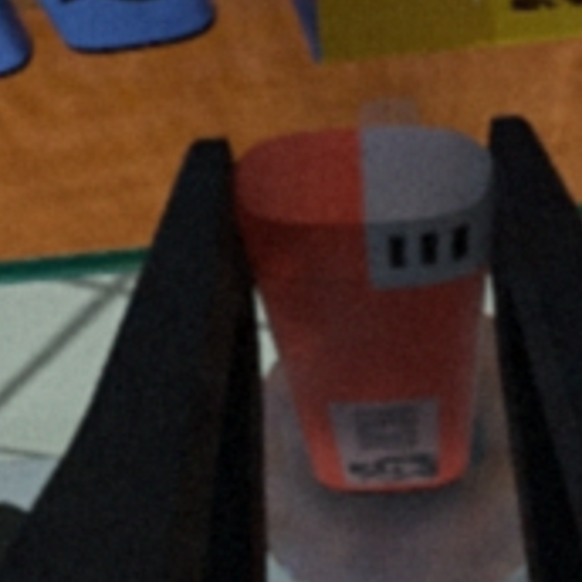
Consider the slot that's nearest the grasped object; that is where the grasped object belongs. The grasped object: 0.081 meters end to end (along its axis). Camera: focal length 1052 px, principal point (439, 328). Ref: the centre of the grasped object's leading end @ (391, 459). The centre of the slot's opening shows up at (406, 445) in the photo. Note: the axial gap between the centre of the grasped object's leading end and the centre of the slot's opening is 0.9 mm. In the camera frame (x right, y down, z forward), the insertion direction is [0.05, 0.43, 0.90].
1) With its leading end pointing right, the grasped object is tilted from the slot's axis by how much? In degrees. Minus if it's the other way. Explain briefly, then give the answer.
Leading end at (391, 459)
50 mm back along its center line: (377, 321)
If it were straight, that would be at (353, 324)
The difference has a component of 23.9 px right
At about 8.52 px/mm, that's 23.9 / 8.52 = 2.8 mm
Its tail end leans asin(2.8 / 50) = 3° that way, so its leading end points left
Answer: -3
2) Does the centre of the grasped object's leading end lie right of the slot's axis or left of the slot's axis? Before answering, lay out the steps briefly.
Leading end at (391, 459), slot at (406, 445)
Gap along the axis ≈ 0.9 mm
Pushed straight in, it lands at (391, 461)
Its miss has a component of 18.1 px left
Scale that way ≈ 6.2 px/mm
Offset = 18.1 / 6.2 = 2.9 mm
Answer: left
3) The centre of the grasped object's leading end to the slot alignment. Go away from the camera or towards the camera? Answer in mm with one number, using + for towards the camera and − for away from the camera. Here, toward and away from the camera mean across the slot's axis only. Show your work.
Leading end at (391, 459), slot at (406, 445)
Gap along the axis ≈ 0.9 mm
Pushed straight in, it lands at (391, 461)
Its miss has a component of 11.8 px towards the camera
Scale that way ≈ 5.87 px/mm
Offset = 11.8 / 5.87 = 2.0 mm
Answer: -2.0
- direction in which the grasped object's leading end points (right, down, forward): [-0.01, 0.44, 0.90]
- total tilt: 3°
